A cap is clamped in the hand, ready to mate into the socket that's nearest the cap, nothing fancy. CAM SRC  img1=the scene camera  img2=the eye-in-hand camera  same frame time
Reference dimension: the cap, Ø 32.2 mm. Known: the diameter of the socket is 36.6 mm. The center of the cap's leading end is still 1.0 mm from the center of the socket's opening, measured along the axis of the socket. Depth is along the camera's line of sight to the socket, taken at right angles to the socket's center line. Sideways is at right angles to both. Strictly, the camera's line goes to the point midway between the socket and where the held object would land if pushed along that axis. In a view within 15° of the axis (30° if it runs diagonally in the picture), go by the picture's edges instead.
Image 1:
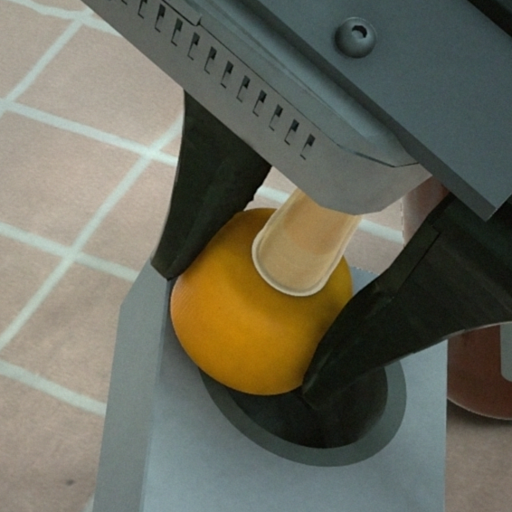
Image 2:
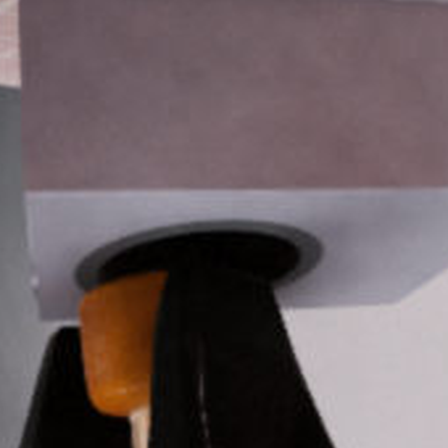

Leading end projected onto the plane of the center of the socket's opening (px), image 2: (161, 293)
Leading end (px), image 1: (246, 324)
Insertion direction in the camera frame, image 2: [-0.11, -0.95, 0.30]

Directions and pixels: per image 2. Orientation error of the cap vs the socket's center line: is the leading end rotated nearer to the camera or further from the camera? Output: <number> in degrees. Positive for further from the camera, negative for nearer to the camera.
1

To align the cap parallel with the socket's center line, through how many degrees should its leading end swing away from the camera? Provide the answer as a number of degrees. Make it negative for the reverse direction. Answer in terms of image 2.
-1

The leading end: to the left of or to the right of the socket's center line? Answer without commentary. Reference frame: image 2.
Left

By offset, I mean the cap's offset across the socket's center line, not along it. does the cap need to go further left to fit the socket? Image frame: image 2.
no
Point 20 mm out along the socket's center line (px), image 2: (211, 379)
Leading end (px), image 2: (161, 298)
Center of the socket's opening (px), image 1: (302, 367)

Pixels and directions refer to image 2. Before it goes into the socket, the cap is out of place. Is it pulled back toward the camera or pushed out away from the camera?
Pushed out

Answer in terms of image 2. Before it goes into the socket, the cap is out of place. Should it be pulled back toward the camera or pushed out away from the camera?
Pulled back
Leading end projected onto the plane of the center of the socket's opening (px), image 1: (244, 327)
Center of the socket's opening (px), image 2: (199, 270)
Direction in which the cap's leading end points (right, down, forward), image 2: [-0.13, -0.94, 0.31]
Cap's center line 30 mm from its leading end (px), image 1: (308, 239)

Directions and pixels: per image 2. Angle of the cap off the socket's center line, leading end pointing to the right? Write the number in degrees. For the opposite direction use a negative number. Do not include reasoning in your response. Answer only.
-1

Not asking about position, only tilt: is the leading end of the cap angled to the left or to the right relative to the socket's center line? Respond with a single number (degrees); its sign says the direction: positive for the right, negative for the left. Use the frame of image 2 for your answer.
-1
